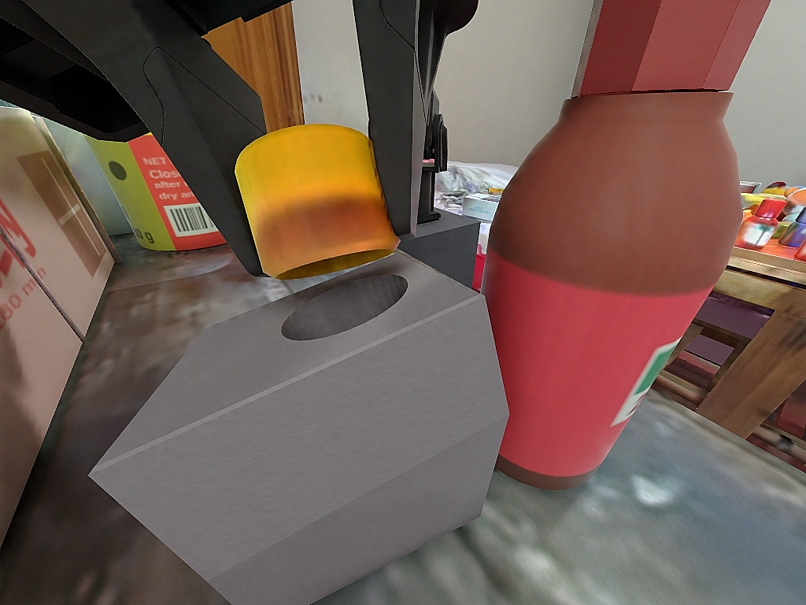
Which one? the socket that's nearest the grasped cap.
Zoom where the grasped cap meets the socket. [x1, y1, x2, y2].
[220, 80, 510, 370]
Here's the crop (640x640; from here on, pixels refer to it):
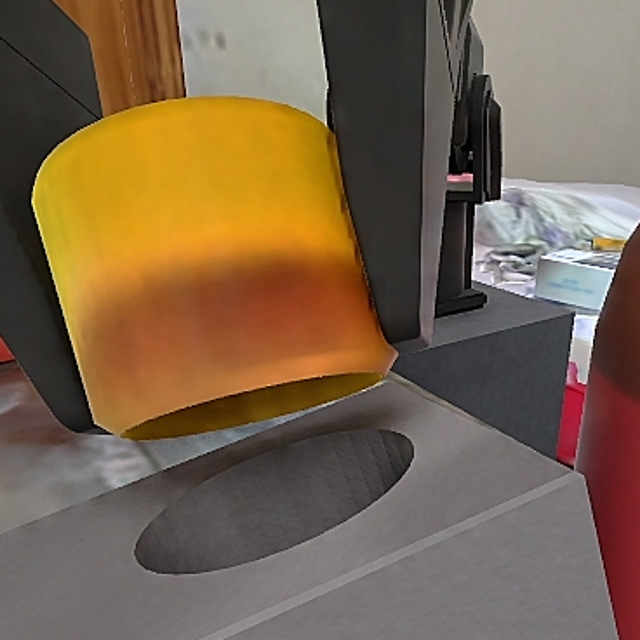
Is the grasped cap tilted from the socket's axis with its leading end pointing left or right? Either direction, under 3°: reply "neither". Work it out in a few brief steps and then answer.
Leading end at (258, 408)
20 mm back along its center line: (212, 235)
If it were straight, that would be at (183, 228)
The difference has a component of 25.2 px right
At about 9.4 px/mm, that's 25.2 / 9.4 = 2.7 mm
Its rear end leans asin(2.7 / 20) = 8° that way, so its leading end points left
=> Left
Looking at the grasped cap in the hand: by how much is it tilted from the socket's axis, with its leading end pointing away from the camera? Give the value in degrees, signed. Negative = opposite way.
-19
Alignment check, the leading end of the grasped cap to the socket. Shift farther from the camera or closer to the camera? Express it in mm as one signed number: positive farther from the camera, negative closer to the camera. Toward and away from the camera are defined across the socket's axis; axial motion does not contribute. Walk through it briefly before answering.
Leading end at (258, 408), socket at (276, 490)
Gap along the axis ≈ 10.2 mm
Pushed straight in, it lands at (290, 486)
Its miss has a component of 1.7 px closer to the camera
Scale that way ≈ 2.69 px/mm
Offset = 1.7 / 2.69 = 0.6 mm
=> 0.6
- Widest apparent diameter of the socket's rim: 299 px
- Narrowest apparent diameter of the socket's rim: 97 px
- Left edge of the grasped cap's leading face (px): (109, 443)
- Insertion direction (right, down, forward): [0.29, 0.87, 0.39]
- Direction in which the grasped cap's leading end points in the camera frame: [0.25, 0.97, 0.06]
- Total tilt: 20°
